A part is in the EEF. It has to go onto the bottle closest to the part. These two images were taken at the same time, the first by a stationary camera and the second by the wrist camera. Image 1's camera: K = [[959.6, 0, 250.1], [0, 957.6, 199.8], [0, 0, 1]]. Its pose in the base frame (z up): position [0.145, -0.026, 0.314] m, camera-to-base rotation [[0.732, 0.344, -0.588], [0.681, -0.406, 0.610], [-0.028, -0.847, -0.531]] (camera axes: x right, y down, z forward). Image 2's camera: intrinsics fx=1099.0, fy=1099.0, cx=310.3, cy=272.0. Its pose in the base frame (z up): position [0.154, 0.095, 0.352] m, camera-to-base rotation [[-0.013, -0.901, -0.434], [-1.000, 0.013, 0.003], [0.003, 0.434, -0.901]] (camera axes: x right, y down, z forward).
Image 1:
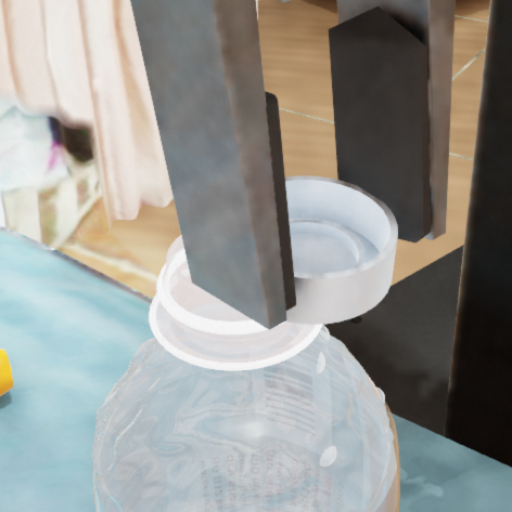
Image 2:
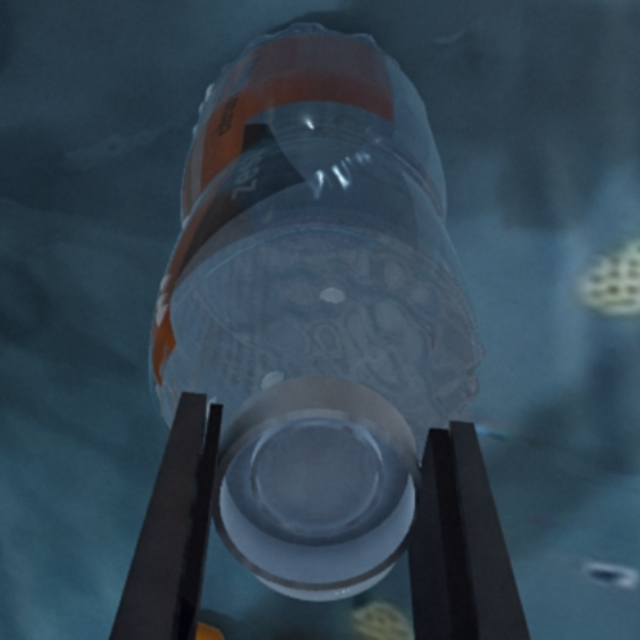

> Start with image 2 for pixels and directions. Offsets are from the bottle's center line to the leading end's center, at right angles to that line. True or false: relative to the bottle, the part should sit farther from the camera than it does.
True
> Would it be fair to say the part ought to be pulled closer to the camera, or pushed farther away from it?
pushed
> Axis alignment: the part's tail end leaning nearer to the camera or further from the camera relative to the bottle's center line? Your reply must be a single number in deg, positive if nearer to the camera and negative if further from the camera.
4
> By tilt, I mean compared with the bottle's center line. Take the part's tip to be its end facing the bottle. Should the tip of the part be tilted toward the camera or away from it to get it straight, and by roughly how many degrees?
Toward the camera, 4°
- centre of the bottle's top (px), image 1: (234, 255)
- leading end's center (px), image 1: (307, 271)
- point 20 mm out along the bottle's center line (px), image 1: (231, 177)
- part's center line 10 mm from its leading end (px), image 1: (310, 231)
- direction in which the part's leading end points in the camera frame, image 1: [-0.02, 0.82, 0.57]
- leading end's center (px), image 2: (316, 462)
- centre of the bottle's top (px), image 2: (320, 537)
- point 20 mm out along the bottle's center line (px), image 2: (321, 616)
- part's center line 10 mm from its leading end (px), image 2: (317, 495)
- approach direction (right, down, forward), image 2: [0.00, -0.43, 0.90]
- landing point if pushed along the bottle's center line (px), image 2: (316, 444)
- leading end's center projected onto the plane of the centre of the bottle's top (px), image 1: (307, 291)
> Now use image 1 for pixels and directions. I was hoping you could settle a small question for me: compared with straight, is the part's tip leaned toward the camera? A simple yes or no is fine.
No
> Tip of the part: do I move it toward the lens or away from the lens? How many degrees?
Toward the lens, 3°
